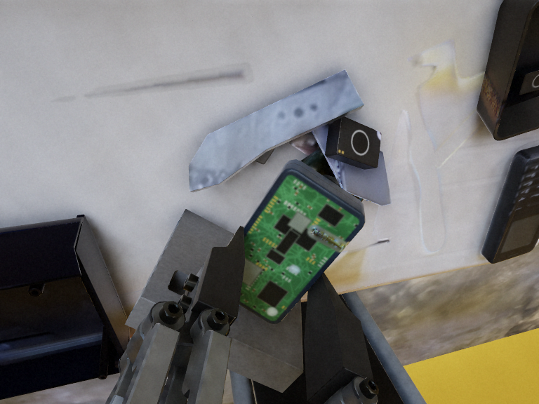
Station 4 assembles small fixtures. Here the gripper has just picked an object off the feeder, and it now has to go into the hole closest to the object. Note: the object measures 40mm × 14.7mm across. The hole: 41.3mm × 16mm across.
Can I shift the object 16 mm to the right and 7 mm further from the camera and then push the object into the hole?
Not yet. That move goes the wrong way. Turn the object 9.1 deg anticlockwise, as seen from its back end. Move the object 16 mm to the left and 7 mm further from the camera. Then push it straight in.
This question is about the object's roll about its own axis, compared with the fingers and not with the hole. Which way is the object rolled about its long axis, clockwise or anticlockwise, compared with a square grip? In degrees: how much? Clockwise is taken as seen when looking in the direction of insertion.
clockwise, 10.0 deg
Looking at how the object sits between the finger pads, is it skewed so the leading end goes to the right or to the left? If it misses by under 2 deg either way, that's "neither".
neither
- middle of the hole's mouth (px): (206, 295)
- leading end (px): (244, 297)
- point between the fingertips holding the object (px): (276, 252)
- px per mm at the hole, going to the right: 1.9
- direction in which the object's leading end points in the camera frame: [-0.52, 0.75, 0.42]
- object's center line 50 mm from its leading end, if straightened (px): (300, 224)
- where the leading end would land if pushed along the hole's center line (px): (225, 321)
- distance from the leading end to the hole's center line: 18 mm
